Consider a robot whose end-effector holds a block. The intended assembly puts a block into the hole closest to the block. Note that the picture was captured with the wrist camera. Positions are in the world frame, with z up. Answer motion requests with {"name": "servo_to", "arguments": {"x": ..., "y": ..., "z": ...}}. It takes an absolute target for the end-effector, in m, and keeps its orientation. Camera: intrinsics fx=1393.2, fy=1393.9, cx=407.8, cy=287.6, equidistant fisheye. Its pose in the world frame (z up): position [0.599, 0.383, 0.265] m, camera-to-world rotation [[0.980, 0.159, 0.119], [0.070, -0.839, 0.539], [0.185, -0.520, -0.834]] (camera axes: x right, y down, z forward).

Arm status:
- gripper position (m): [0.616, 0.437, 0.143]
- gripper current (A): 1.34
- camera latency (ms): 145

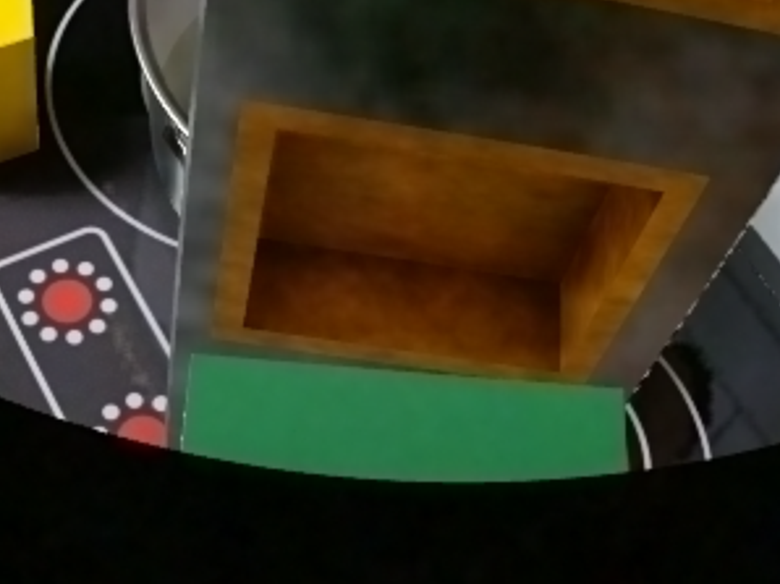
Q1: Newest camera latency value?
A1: 145 ms

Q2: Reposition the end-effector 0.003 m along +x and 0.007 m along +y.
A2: {"name": "servo_to", "arguments": {"x": 0.619, "y": 0.444, "z": 0.143}}
